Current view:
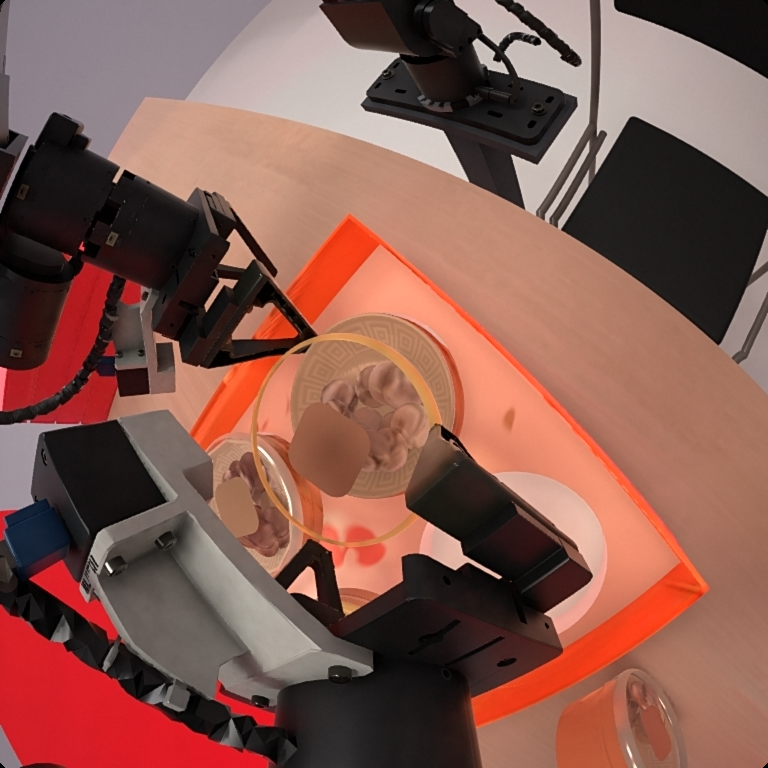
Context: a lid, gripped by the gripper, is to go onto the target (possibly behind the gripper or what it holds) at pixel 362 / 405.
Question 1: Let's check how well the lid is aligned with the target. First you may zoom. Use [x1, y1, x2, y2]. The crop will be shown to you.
[120, 210, 520, 610]
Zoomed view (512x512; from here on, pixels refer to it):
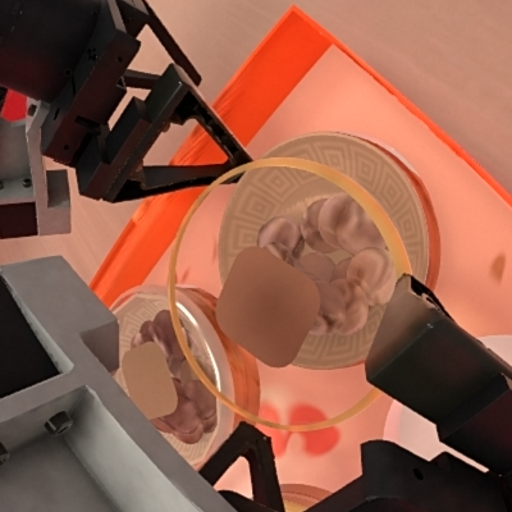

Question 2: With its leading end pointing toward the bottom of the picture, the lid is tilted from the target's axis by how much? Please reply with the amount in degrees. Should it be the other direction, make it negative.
-4

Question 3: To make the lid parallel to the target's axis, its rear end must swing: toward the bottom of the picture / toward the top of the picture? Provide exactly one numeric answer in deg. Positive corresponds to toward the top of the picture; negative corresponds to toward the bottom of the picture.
4

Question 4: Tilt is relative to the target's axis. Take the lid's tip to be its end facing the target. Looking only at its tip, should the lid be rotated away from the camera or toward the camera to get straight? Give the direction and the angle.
Toward the camera, 4°

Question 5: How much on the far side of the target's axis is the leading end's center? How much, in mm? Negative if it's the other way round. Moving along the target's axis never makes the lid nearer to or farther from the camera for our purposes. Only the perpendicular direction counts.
3

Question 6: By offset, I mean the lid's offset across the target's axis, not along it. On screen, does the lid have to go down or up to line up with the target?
Up

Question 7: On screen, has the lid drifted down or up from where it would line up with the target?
Down

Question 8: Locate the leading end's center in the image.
(286, 295)

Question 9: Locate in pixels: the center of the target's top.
(310, 250)

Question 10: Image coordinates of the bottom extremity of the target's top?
(314, 369)

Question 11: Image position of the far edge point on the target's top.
(217, 254)

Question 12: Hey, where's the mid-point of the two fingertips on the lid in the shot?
(325, 368)

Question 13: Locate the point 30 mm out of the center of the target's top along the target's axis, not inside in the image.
(272, 247)

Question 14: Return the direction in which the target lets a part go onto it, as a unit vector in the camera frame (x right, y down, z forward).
[0.44, 0.08, 0.89]

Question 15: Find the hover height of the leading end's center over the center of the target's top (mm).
16

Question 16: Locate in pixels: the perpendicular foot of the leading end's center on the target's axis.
(291, 248)

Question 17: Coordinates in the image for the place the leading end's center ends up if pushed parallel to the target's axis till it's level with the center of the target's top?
(304, 293)

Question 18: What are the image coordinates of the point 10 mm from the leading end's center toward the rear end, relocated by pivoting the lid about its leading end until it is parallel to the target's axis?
(272, 296)

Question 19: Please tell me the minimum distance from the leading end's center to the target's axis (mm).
20
